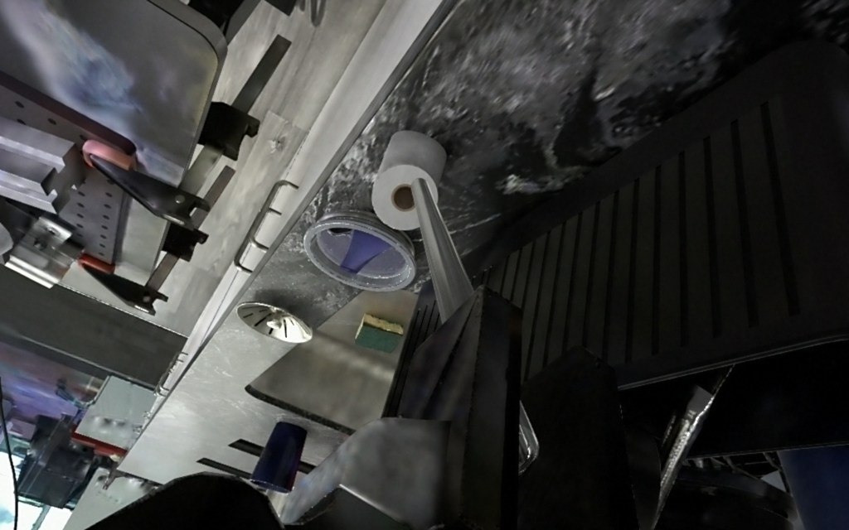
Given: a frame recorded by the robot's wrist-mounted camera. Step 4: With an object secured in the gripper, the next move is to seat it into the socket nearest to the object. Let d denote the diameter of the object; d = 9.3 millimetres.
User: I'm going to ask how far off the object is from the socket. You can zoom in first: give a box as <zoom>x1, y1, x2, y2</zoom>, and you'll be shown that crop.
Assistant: <zoom>360, 130, 460, 230</zoom>
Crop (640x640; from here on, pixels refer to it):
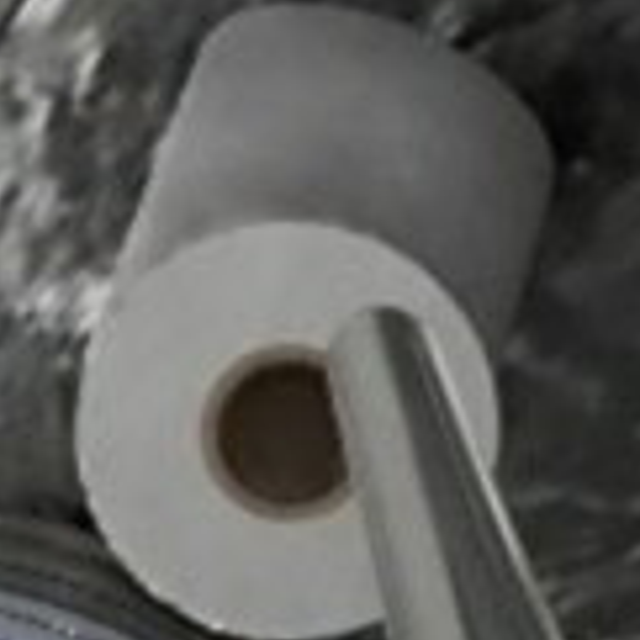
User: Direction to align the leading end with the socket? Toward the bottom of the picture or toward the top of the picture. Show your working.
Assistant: Leading end at x=382, y=362, socket at x=289, y=433
Gap along the axis ≈ 8.8 mm
Pushed straight in, it lands at x=376, y=347
Its miss has a component of 85.1 px toward the top of the picture
Scale that way ≈ 11.8 px/mm
Offset = 85.1 / 11.8 = 7.2 mm
So: down
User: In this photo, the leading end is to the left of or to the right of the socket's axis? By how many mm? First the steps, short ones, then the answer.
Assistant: Leading end at x=382, y=362, socket at x=289, y=433
Gap along the axis ≈ 8.8 mm
Pushed straight in, it lands at x=376, y=347
Its miss has a component of 87.9 px to the right
Scale that way ≈ 11.81 px/mm
Offset = 87.9 / 11.81 = 7.4 mm
So: 7.4 mm right
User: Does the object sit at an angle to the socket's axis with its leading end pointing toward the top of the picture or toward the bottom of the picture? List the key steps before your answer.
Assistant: Leading end at x=382, y=362
50 mm back along its center line: x=423, y=488
If it were straight, that would be at x=425, y=465
The difference has a component of 23.0 px toward the bottom of the picture
At about 14.58 px/mm, that's 23.0 / 14.58 = 1.6 mm
Its tail end leans asin(1.6 / 50) = 2° that way, so its leading end points toward the top of the picture
So: up
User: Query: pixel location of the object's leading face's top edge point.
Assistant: x=382, y=305
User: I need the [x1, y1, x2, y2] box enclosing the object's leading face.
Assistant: [326, 305, 439, 418]
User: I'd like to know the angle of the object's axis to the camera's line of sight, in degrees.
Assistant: 10
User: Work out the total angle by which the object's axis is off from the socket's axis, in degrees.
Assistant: 2
